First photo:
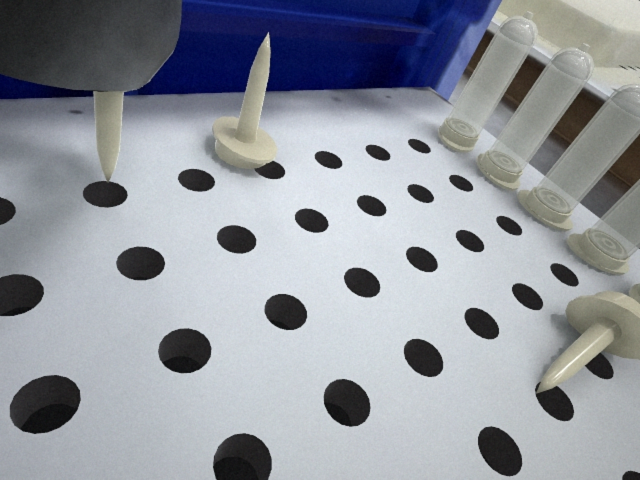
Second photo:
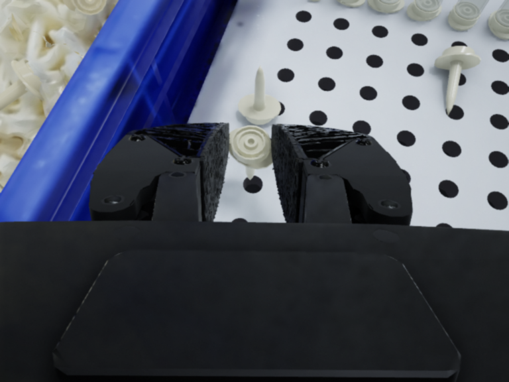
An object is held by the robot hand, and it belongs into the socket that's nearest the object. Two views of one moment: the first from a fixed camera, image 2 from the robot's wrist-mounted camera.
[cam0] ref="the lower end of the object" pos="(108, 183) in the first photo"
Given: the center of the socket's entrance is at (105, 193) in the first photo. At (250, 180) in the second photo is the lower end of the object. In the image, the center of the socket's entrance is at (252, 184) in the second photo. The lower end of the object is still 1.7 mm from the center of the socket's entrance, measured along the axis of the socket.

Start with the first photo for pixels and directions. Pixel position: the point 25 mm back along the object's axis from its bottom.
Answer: (108, 94)
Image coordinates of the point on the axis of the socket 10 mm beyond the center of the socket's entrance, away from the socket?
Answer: (105, 161)
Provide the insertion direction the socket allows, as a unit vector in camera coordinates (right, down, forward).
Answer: [-0.30, 0.69, 0.65]
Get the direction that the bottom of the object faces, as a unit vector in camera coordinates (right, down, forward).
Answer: [-0.32, 0.68, 0.66]
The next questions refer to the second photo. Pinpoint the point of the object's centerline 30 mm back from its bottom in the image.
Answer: (250, 151)
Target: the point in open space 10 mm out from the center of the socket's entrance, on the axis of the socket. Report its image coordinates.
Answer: (252, 176)
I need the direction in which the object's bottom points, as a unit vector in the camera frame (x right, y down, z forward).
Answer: [-0.02, 0.40, 0.92]
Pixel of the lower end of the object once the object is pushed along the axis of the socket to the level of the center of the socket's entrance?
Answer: (250, 181)
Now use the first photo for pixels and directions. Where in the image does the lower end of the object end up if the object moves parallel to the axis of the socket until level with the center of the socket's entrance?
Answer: (108, 188)
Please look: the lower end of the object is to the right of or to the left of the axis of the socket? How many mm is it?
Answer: right, 1 mm
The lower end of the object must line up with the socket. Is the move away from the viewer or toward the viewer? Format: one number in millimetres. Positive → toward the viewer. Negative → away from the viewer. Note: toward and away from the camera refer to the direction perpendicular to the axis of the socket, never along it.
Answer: 2
